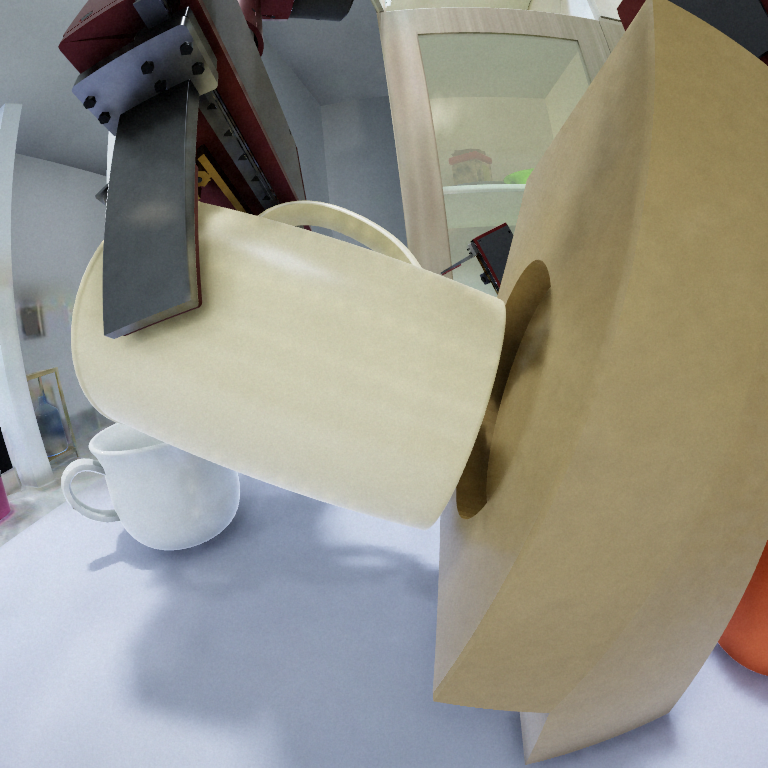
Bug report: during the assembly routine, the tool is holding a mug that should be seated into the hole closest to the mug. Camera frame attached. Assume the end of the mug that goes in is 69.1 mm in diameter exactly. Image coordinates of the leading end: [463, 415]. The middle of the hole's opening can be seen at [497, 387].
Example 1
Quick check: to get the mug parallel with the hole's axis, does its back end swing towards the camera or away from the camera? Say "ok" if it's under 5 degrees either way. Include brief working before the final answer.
If it were straight, the mug would be seen about 82° from end-on
It's seen about 83° from end-on
Its back end leans 83 - 82 = 1° away from the camera, so its leading end points towards the camera
Answer: ok

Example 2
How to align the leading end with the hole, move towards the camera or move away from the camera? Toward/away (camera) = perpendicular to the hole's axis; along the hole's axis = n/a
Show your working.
Leading end at [463, 415], hole at [497, 387]
Gap along the axis ≈ 5.9 mm
Pushed straight in, it lands at [482, 420]
Its miss has a component of 4.9 px away from the camera
Scale that way ≈ 0.7 px/mm
Offset = 4.9 / 0.7 = 7.0 mm
Answer: Towards

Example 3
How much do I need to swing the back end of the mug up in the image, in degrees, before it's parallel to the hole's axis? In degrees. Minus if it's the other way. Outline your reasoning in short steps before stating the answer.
Leading end at [463, 415]
50 mm back along its center line: [300, 360]
If it were straight, that would be at [298, 366]
The difference has a component of 6.7 px up in the image
At about 3.37 px/mm, that's 6.7 / 3.37 = 2.0 mm
Its back end leans asin(2.0 / 50) = 2° that way, so its leading end points down in the image
Answer: -2

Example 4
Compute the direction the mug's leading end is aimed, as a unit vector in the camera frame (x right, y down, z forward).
[0.94, 0.32, -0.10]

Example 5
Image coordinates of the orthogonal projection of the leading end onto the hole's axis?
[476, 381]
